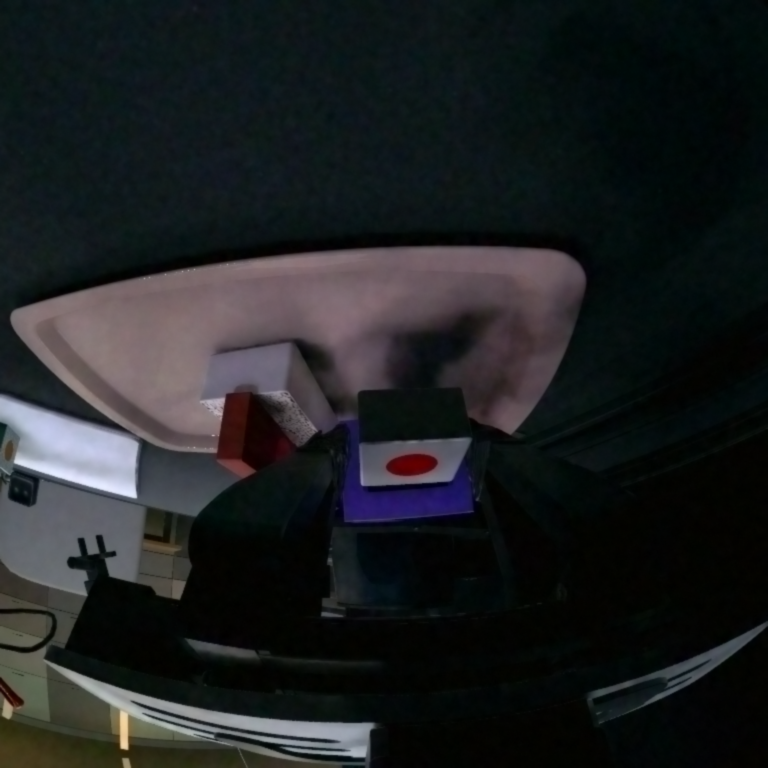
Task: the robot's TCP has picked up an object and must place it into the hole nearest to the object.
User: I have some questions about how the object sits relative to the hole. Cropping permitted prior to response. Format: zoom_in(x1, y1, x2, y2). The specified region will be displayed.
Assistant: zoom_in(310, 380, 500, 570)
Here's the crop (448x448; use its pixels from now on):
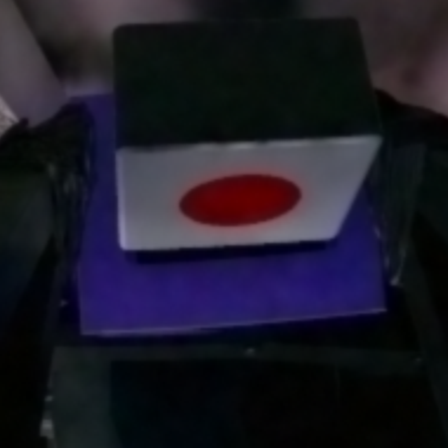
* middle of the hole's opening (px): (227, 198)
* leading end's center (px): (224, 193)
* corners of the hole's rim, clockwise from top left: (117, 147), (327, 130), (338, 249), (124, 266)
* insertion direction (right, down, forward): [0.06, 0.29, 0.96]
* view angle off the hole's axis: 5°
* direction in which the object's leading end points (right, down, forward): [-0.01, 0.61, 0.79]
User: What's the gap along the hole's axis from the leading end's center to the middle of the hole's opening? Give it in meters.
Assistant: Can't tell exactly when looking along the axis: probably 0.0000 to 0.0150 m. A side view would help.
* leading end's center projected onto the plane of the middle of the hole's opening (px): (225, 196)
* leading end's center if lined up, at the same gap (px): (227, 196)
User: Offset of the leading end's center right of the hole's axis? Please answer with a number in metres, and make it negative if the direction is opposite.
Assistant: -0.0004
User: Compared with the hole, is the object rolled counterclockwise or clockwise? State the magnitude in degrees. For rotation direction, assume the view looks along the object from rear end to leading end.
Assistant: 0°
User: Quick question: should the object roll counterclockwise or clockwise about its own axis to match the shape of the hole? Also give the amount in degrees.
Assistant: 0°
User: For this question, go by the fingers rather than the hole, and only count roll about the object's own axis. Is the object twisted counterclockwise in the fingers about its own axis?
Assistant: yes
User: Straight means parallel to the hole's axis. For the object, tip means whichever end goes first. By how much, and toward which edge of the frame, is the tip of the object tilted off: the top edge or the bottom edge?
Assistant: 21° toward the bottom edge
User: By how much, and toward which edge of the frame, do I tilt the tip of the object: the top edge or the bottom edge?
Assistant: 21° toward the top edge
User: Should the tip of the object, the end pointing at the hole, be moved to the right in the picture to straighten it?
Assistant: Yes
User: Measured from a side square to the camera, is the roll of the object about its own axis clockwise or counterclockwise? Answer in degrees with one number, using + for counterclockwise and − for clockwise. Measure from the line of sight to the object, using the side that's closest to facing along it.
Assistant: 12
